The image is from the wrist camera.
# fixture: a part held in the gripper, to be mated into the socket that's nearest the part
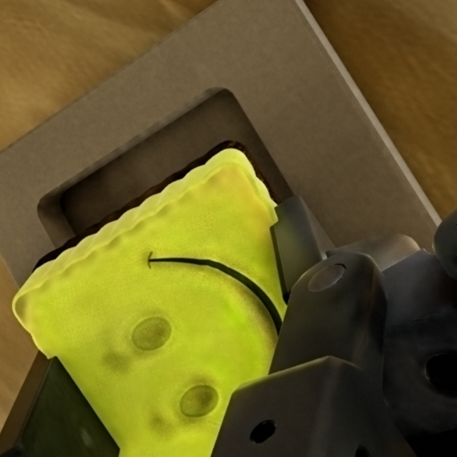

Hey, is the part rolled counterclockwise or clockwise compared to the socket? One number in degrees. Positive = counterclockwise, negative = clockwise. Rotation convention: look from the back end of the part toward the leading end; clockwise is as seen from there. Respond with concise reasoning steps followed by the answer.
Across its leading end, its midline runs from (99, 363) to (307, 239)
Matched to the socket, that would run from (98, 361) to (308, 240)
So it's rolled about 1° counterclockwise
Answer: 1
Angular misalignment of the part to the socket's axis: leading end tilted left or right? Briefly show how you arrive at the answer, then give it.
Leading end at (200, 303)
20 mm back along its center line: (196, 345)
If it were straight, that would be at (170, 332)
The difference has a component of 24.5 px right
At about 5.35 px/mm, that's 24.5 / 5.35 = 4.6 mm
Its back end leans asin(4.6 / 20) = 13° that way, so its leading end points left
Answer: left
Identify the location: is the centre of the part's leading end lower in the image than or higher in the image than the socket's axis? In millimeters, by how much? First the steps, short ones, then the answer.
Leading end at (200, 303), socket at (184, 252)
Gap along the axis ≈ 12.7 mm
Pushed straight in, it lands at (215, 288)
Its miss has a component of 33.1 px down in the image
Scale that way ≈ 4.39 px/mm
Offset = 33.1 / 4.39 = 7.5 mm
Answer: 7.5 mm lower
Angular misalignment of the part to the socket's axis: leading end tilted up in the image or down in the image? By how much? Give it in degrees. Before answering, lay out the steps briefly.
Leading end at (200, 303)
20 mm back along its center line: (196, 345)
If it were straight, that would be at (170, 332)
The difference has a component of 11.7 px down in the image
At about 5.45 px/mm, that's 11.7 / 5.45 = 2.1 mm
Its back end leans asin(2.1 / 20) = 6° that way, so its leading end points up in the image
Answer: 6° up
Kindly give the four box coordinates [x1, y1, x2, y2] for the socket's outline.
[30, 78, 363, 415]
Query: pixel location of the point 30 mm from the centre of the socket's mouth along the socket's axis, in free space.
(138, 283)
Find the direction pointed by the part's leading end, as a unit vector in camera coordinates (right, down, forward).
[0.11, -0.17, 0.98]
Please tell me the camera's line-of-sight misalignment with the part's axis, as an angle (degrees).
22
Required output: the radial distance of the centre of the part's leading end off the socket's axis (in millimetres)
10.5
